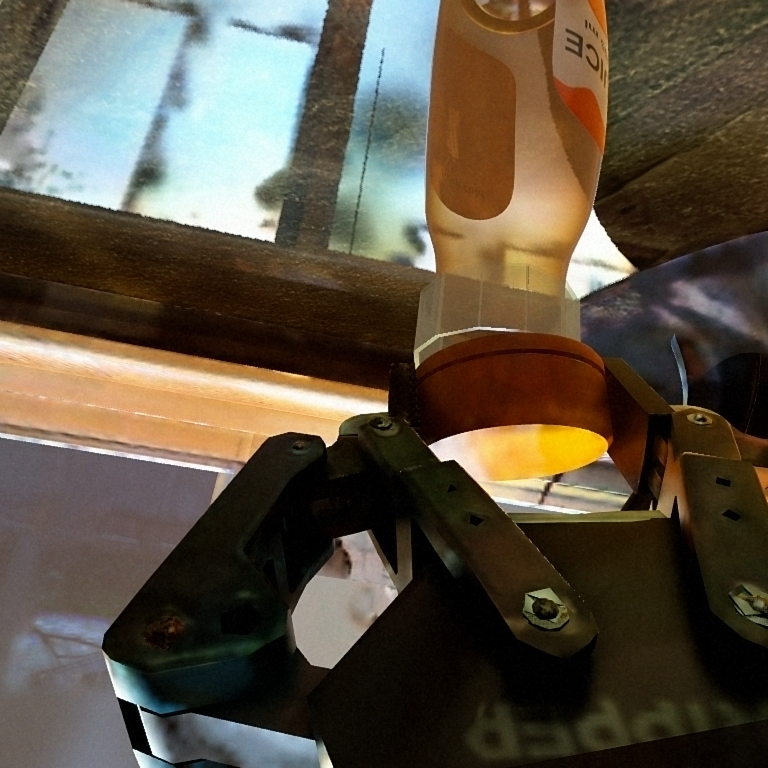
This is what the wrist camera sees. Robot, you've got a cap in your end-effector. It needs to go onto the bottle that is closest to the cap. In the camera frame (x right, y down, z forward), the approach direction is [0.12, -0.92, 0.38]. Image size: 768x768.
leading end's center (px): (503, 378)
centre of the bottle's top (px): (493, 366)
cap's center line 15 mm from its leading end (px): (508, 426)
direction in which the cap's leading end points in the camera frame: [0.00, -0.90, 0.43]
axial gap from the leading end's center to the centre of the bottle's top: 3.8 mm
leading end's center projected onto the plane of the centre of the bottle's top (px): (504, 366)
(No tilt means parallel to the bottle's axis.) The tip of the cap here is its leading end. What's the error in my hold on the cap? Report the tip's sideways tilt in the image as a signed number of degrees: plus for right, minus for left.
-7°
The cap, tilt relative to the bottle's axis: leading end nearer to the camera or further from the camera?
further
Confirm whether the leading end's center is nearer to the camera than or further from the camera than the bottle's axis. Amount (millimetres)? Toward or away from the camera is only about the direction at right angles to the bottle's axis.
0.8 mm nearer
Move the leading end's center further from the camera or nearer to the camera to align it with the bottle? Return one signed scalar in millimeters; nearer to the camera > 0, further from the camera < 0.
-0.8
